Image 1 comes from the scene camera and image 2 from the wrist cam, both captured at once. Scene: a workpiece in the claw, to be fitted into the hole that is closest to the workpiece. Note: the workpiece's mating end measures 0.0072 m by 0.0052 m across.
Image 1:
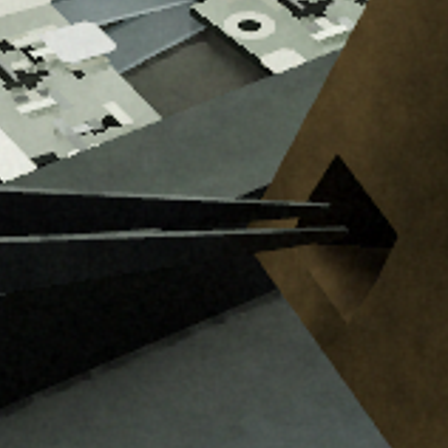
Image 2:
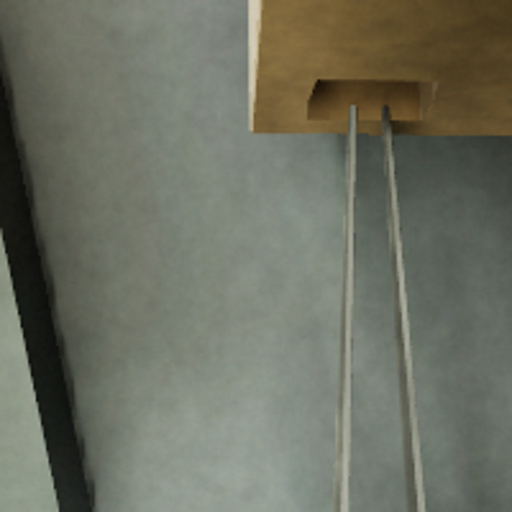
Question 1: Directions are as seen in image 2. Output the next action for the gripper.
Swing the workpiece's tail end 7 degrees closer to the camera, pivoting on its leading end. Then slide it straight in.
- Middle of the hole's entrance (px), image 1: (342, 238)
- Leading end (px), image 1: (337, 221)
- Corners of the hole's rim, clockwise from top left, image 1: (334, 149), (400, 238), (350, 328), (286, 239)
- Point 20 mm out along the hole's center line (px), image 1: (147, 227)
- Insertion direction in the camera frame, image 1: [0.82, 0.04, 0.57]
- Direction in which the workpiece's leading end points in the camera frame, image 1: [0.86, -0.05, 0.51]
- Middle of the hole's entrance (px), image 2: (371, 101)
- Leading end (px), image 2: (369, 106)
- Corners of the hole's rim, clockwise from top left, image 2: (312, 79), (442, 81), (424, 120), (304, 119)
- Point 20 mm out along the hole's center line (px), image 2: (378, 310)
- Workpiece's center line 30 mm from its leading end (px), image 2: (375, 437)
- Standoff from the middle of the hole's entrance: 1.1 mm
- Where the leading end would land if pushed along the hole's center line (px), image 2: (368, 94)
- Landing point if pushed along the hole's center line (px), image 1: (347, 221)
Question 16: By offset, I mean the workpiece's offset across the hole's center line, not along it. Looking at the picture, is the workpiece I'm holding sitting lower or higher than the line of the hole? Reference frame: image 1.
higher
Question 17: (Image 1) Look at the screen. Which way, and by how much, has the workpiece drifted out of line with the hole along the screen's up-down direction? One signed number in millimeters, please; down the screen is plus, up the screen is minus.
-1.4 mm
